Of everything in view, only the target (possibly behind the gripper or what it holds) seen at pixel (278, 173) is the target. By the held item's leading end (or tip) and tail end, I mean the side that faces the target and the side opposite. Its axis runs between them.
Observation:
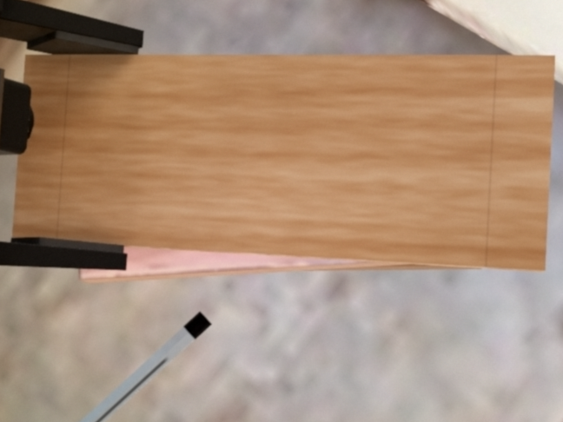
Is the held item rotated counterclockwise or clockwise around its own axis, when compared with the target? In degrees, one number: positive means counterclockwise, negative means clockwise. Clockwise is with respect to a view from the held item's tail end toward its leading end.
-8

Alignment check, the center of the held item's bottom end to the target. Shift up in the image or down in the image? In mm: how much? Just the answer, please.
0.6 mm down

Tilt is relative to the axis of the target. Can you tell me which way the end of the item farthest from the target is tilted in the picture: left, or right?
Left

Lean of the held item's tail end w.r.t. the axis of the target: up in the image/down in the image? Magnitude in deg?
3° down

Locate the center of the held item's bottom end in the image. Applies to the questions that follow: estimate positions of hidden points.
x=274, y=160

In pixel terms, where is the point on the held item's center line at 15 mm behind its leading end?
x=267, y=155

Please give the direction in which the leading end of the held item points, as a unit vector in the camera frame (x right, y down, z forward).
[0.32, 0.07, 0.94]

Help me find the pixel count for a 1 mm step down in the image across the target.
2.4

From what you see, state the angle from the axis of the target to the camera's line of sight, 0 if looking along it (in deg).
9

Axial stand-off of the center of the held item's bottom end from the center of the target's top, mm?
Unclear from nearly end-on: about 18 to 66 mm. A look from the side would settle it.

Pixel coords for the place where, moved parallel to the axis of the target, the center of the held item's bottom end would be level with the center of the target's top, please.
x=276, y=172
